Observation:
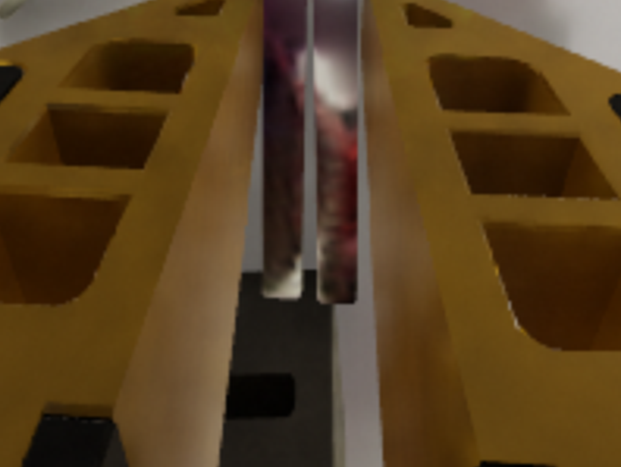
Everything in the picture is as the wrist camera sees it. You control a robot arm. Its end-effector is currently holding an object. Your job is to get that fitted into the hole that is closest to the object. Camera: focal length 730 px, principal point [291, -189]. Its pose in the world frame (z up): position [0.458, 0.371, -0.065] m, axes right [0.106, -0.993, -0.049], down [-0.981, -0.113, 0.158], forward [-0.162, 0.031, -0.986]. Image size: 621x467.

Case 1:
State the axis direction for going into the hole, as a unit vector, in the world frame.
[-0.98, -0.19, 0.00]

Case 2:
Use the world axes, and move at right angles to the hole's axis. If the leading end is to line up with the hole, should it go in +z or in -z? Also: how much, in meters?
0.0021 m +z

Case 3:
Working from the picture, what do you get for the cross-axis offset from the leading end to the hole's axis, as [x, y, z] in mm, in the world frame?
[-2.4, 12.5, 2.1]

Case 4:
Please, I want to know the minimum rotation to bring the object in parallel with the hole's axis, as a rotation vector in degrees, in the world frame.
[-1, 8, 5]

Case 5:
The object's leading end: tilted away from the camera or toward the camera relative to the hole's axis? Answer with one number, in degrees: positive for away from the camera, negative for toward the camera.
9

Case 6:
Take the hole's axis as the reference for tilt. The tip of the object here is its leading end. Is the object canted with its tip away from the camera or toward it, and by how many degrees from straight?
Tip away from the camera, 9°

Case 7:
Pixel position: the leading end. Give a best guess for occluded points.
[309, 294]

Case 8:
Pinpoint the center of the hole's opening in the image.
[235, 396]

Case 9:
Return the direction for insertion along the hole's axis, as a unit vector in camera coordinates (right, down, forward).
[0.08, 0.98, 0.15]

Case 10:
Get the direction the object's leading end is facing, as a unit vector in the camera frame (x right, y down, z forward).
[0.01, 0.96, 0.29]

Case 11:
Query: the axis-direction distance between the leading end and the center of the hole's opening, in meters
0.0155

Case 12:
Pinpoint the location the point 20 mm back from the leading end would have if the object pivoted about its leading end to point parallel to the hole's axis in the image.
[299, 176]

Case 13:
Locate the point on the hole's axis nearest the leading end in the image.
[226, 308]

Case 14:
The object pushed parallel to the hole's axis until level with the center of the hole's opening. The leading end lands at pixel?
[317, 381]
